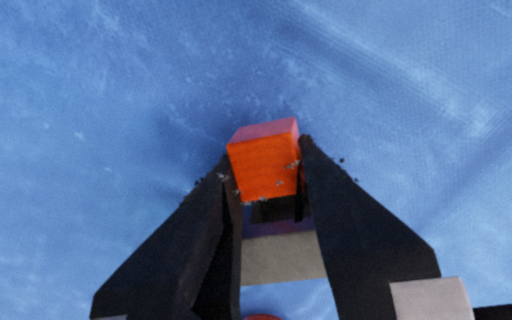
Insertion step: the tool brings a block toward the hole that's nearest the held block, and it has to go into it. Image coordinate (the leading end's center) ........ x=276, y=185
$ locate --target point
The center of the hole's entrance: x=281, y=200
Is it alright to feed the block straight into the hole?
Not yet. Tilt the block's rear end 2° left and 13° toward the camera, pivoting on its leading end. Shift the block 7 mm away from the camera. Then slide it straight in.

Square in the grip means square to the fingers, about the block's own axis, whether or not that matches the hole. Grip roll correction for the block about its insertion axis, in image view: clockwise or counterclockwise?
counterclockwise

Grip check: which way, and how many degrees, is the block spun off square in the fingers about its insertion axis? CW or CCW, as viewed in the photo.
CW 3°

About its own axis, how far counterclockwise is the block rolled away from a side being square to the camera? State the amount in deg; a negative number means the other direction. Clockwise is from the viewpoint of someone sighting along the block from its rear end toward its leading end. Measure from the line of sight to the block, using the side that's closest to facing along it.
-12
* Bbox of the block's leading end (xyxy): [241, 169, 307, 203]
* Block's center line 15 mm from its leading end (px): x=267, y=152
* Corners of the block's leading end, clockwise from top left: x=252, y=178, x=307, y=169, x=304, y=193, x=241, y=203
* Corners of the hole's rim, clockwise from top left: x=255, y=187, x=310, y=178, x=311, y=216, x=249, y=224
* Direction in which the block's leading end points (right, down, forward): [0.24, 0.92, 0.30]
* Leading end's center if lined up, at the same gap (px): x=274, y=176
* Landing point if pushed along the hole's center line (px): x=283, y=210
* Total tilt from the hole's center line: 13°
